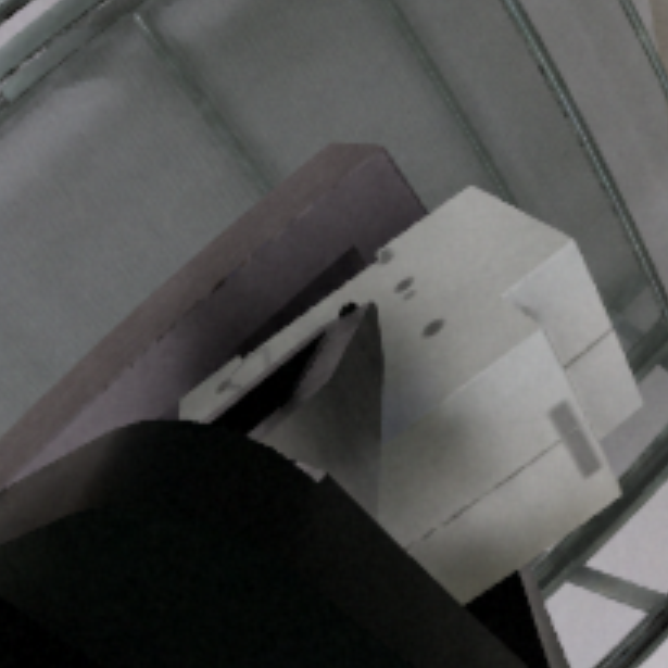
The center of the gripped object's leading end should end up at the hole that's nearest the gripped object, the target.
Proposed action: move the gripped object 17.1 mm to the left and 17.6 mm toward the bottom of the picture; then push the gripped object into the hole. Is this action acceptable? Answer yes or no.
No. Tilt the gripped object's back end 11° to the right and 8° toward the top of the picture, pivoting on its leading end. Then make that move, and slide it straight in.

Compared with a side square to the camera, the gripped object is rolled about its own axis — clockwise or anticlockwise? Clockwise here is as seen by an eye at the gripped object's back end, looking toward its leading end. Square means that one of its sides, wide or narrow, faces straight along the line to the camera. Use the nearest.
Anticlockwise

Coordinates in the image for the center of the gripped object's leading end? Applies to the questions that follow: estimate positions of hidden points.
(365, 357)

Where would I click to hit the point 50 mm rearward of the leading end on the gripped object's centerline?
(435, 526)

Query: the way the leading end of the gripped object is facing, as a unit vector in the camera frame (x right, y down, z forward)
[-0.22, -0.44, 0.87]

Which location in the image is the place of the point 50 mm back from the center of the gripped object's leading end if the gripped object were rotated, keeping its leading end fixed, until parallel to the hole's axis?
(507, 467)

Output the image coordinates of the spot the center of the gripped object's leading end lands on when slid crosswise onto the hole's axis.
(283, 456)

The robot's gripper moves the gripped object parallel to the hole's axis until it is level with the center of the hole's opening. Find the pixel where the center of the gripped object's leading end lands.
(345, 342)
